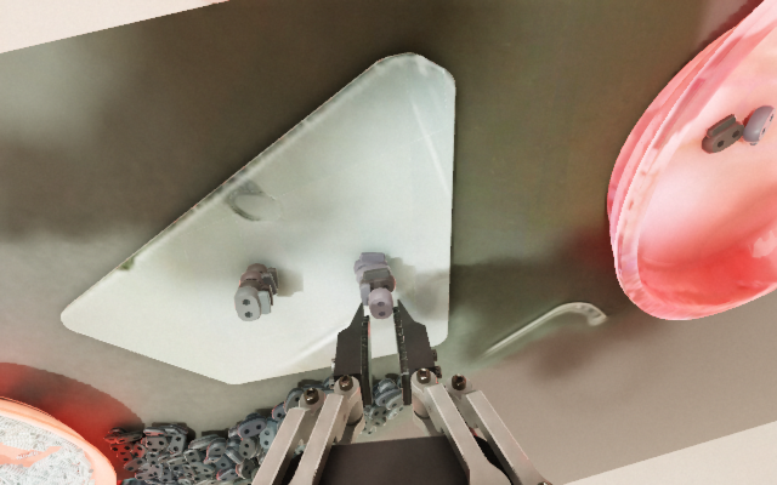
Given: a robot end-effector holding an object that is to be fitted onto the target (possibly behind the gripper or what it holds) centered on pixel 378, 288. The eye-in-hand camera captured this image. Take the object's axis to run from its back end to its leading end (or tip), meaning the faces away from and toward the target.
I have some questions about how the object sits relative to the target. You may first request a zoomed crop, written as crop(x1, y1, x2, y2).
crop(300, 210, 430, 340)
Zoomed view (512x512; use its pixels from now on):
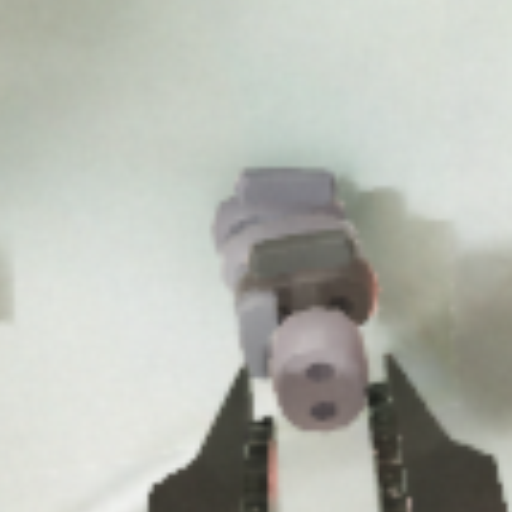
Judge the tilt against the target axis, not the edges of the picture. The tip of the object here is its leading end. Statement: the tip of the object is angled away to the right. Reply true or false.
true
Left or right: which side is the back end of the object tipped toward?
Left
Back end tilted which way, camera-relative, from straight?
Away from the camera.
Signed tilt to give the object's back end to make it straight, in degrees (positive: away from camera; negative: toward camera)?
-8°
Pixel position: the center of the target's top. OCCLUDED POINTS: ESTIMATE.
x=310, y=312
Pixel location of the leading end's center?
x=318, y=351
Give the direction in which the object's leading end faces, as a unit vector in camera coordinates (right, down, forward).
[-0.08, -0.66, 0.74]
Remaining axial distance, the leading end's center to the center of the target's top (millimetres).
8.8 mm
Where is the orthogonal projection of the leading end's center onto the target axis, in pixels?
x=319, y=351
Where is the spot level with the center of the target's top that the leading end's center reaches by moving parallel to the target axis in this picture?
x=309, y=312
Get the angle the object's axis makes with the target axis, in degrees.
11
